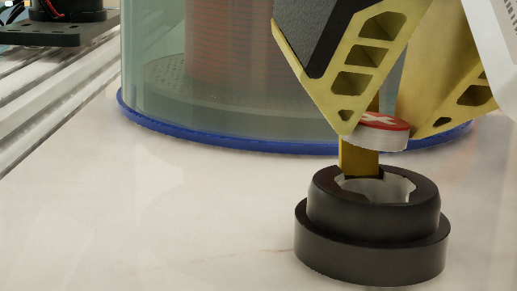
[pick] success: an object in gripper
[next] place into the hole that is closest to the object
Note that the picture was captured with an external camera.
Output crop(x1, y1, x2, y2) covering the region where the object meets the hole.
crop(280, 90, 430, 240)
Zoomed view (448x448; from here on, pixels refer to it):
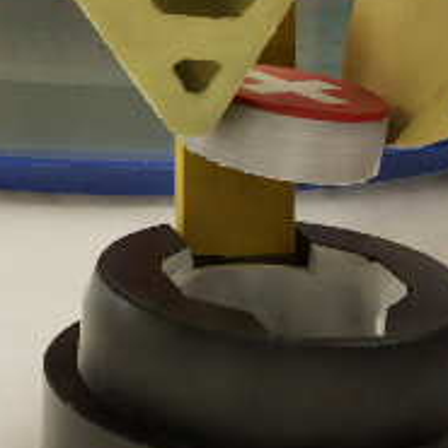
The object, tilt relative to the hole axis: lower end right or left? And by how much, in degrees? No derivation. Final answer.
left, 5°
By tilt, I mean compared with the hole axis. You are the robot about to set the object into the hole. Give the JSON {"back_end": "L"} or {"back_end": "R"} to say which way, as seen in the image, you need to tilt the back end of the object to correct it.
{"back_end": "L"}
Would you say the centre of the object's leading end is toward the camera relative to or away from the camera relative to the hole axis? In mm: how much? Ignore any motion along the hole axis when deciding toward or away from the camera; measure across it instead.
away, 4.2 mm
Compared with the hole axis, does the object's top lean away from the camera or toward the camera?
away
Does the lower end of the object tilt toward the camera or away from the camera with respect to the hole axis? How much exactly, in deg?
toward, 3°
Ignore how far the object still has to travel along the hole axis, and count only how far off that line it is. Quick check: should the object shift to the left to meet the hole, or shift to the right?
It should shift to the right.
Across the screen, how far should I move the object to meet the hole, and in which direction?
2.6 mm to the right
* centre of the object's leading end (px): [277, 156]
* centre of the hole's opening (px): [289, 281]
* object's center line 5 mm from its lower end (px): [285, 112]
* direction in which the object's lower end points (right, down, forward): [-0.14, 0.96, 0.25]
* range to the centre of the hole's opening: 23.0 cm
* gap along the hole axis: 12.9 mm
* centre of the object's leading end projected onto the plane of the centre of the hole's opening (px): [266, 266]
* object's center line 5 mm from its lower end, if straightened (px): [281, 113]
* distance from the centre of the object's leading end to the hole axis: 4.9 mm
